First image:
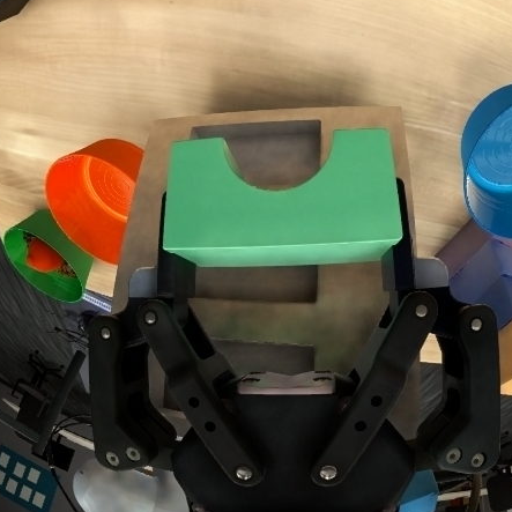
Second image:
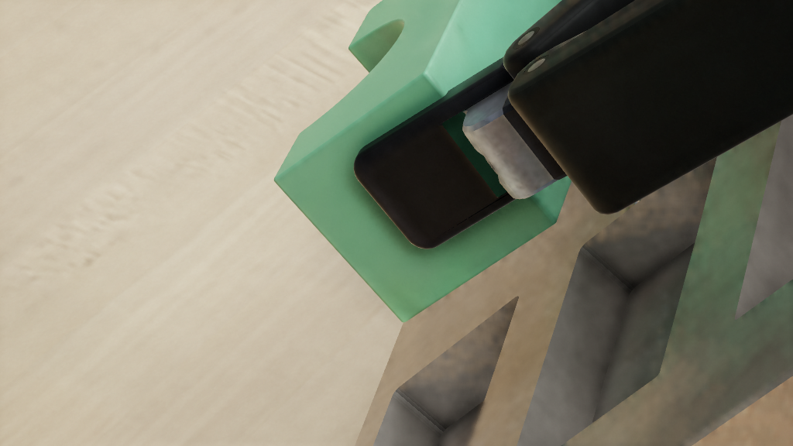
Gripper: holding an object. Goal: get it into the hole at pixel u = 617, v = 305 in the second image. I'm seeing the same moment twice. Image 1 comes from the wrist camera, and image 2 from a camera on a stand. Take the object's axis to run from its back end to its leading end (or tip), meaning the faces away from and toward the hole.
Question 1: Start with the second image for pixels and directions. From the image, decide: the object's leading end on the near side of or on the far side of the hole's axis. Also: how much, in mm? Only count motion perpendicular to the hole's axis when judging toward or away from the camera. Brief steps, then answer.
The second image: leading end at (520, 180), hole at (617, 305)
The first image: leading end at (288, 219), hole at (237, 258)
Let g be the gap along the axis, d the offset away from the second image's camera, and s the offset downward in the second image
s ≈ -5.5 mm
In the second image it looks 30.1 mm out along the axis: 0.95 g + 0.31 d = 30.1
In the first image it looks -25.9 mm across the axis (down is positive): -0.95 d - 0.3 s = -25.9
Solving: g = 22.2 mm, d = 29.0 mm
Final answer: 29.0 mm to the far side

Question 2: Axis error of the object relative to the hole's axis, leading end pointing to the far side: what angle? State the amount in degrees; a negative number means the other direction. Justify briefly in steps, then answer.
Leading end at (520, 180)
30 mm back along its center line: (419, 67)
If it were straight, that would be at (407, 79)
The difference has a component of 0.2 px to the near side
At about 1.07 px/mm, that's 0.2 / 1.07 = 0.2 mm
Its back end leans asin(0.2 / 30) = 0° that way
Final answer: 0

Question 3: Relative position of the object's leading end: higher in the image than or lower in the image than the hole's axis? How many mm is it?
5.5 mm higher

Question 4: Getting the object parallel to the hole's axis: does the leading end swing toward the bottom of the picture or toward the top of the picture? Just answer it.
Up

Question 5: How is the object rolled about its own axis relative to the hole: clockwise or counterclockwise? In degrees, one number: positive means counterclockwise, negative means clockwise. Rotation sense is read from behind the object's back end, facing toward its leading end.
4
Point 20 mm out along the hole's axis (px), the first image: (223, 245)
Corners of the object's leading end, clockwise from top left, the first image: (203, 181), (374, 171), (382, 261), (199, 267)
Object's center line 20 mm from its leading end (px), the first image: (282, 204)
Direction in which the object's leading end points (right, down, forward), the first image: [0.08, 0.31, 0.95]
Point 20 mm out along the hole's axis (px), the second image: (539, 236)
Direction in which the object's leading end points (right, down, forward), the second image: [0.65, 0.72, 0.24]
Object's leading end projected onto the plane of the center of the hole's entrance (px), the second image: (602, 253)
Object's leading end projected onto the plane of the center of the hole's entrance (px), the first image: (295, 236)

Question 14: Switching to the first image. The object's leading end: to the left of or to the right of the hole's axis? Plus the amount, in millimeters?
27.7 mm right

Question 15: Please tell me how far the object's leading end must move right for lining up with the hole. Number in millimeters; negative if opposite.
-27.7
